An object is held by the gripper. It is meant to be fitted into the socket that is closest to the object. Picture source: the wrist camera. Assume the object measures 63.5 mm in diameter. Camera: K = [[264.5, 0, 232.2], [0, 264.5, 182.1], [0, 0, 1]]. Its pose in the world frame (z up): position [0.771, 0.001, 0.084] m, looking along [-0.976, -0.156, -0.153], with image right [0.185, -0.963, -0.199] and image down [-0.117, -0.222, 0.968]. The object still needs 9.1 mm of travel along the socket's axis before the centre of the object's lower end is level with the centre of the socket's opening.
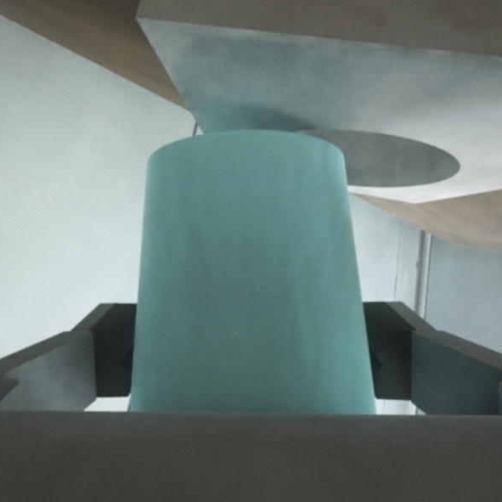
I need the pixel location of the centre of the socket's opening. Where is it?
(341, 165)
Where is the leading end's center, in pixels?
(243, 170)
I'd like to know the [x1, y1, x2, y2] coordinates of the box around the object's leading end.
[146, 129, 343, 191]
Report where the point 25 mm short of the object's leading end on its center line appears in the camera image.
(246, 245)
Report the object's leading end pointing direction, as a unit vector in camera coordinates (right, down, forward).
[-0.02, -0.97, 0.25]
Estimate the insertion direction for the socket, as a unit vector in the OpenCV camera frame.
[0.20, -0.97, 0.15]
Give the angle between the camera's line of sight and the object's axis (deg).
73
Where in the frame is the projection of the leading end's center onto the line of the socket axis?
(337, 190)
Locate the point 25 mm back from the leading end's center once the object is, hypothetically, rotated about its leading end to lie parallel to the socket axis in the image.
(229, 243)
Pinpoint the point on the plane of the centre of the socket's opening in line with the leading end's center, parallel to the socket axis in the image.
(249, 145)
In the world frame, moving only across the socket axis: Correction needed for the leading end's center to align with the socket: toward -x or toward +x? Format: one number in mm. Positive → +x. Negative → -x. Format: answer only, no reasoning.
3.5
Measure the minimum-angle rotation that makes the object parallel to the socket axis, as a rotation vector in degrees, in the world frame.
[-11, -8, 0]
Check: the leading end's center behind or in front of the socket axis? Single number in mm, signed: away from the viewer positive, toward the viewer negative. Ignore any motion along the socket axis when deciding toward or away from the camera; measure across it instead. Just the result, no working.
-8.9
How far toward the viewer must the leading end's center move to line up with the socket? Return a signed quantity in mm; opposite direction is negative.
-8.9
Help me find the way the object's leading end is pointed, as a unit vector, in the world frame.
[-0.14, 0.19, -0.97]
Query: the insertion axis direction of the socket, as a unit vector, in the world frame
[0.00, 0.00, -1.00]
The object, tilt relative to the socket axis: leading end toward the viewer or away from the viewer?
away
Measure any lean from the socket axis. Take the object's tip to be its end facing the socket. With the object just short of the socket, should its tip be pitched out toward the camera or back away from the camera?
Out toward the camera
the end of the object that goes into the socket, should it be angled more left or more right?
right
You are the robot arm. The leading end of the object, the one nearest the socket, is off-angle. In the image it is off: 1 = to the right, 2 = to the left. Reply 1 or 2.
2
